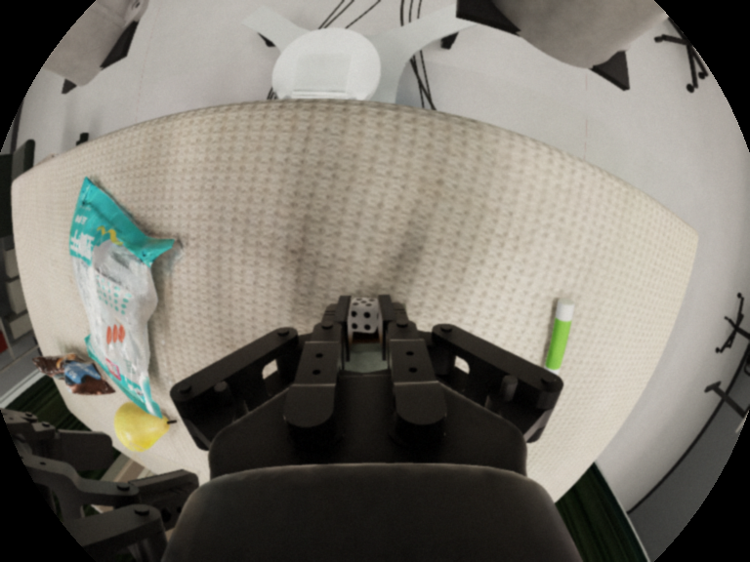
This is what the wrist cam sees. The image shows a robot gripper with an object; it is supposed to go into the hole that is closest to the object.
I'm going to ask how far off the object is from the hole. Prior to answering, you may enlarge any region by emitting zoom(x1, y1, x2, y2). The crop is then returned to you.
zoom(320, 270, 420, 370)
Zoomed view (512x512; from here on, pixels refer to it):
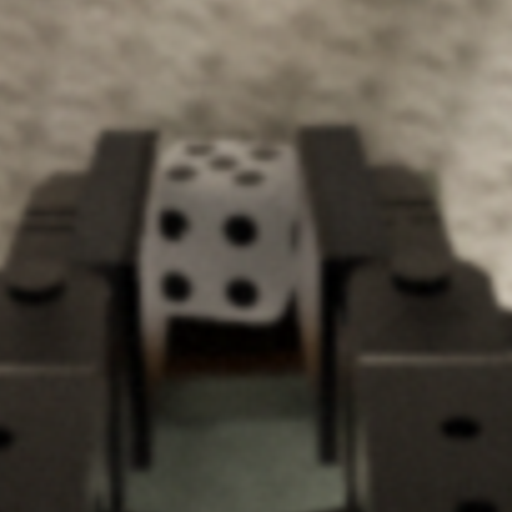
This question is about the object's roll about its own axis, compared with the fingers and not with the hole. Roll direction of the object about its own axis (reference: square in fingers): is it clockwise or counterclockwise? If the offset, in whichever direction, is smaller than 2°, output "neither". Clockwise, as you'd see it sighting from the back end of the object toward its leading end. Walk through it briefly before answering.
Across its leading end, its midline runs from (162, 286) to (294, 298)
Square in the fingers, that would run from (159, 293) to (295, 290)
So it's rolled about 14° clockwise
Answer: clockwise
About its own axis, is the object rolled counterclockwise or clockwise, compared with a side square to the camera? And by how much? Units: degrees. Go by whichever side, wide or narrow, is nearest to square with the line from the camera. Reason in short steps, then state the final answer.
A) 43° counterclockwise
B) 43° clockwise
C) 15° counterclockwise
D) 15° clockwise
Across its leading end, its midline runs from (162, 286) to (294, 298)
Square to the camera, that would run from (159, 294) to (295, 290)
So it's rolled about 15° clockwise
Answer: D
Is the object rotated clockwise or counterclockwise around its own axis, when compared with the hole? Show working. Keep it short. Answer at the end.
Across its leading end, its midline runs from (162, 286) to (294, 298)
Matched to the hole, that would run from (159, 291) to (295, 293)
So it's rolled about 10° clockwise
Answer: clockwise
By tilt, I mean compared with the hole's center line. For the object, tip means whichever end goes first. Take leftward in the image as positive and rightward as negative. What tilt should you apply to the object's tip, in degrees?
-4°
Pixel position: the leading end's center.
(227, 292)
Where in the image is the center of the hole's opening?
(226, 326)
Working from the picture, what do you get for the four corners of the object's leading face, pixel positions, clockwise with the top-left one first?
(180, 258), (307, 268), (279, 330), (142, 317)
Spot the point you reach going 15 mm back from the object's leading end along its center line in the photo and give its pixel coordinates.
(223, 170)
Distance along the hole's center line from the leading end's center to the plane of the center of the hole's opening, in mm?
4.1 mm
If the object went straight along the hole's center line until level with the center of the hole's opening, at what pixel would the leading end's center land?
(230, 324)
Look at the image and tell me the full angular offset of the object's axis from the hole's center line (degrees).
4°
